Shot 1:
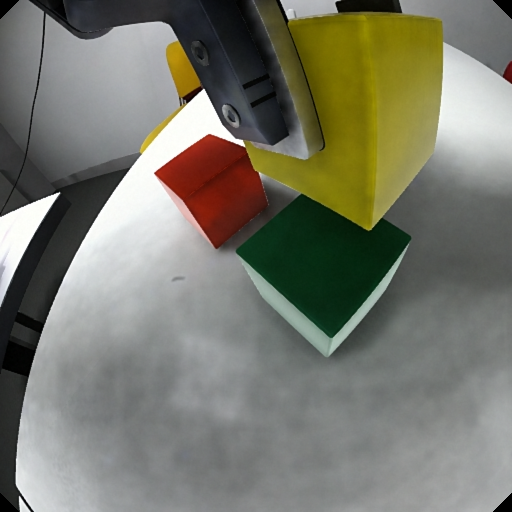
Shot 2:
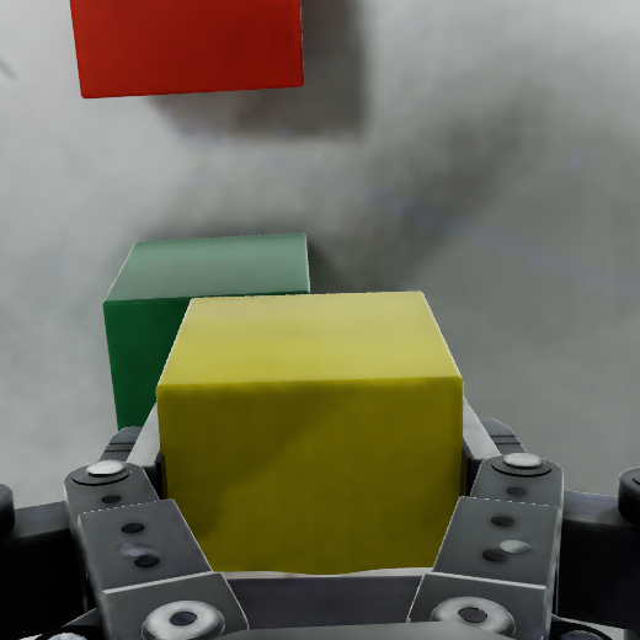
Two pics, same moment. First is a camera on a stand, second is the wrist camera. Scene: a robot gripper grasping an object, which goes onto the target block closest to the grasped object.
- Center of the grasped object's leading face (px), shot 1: (347, 157)
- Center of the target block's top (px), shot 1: (324, 242)
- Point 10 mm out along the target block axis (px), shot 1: (324, 225)
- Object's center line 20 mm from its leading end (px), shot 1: (342, 105)
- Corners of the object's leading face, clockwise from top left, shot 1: (253, 171), (332, 117), (434, 152), (369, 233)
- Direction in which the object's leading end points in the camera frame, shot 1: [0.29, 0.55, 0.78]
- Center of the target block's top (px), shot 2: (213, 391)
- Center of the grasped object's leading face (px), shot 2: (309, 401)
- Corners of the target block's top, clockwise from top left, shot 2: (100, 301), (311, 290), (320, 476), (123, 486)
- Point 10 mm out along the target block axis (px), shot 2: (210, 411)
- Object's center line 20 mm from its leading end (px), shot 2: (311, 442)
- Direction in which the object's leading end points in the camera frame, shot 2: [0.01, -0.24, 0.97]
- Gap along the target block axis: 21.1 mm
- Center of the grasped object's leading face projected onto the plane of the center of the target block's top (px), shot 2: (307, 360)
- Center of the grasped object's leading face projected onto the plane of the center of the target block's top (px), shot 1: (346, 198)

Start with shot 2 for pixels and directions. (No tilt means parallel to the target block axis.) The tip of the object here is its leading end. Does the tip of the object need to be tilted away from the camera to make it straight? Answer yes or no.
no

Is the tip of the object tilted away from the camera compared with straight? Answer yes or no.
yes

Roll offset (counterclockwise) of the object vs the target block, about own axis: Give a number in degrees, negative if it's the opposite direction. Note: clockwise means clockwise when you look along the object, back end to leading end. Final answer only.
-1

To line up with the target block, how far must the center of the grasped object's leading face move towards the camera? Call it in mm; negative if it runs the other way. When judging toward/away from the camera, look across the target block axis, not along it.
-9.7

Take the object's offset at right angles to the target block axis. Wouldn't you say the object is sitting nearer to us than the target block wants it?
Yes

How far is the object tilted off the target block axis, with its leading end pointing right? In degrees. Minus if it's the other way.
1

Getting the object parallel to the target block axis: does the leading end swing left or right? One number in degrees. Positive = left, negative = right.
1

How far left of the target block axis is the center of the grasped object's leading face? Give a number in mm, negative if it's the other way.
-22.2

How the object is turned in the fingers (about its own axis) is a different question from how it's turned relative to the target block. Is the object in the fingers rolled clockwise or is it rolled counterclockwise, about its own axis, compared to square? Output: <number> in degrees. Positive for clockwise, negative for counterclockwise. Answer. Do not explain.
0

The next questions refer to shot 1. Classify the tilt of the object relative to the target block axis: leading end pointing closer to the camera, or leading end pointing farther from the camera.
Closer

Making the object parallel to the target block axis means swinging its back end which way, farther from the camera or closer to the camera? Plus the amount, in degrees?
2 degrees closer
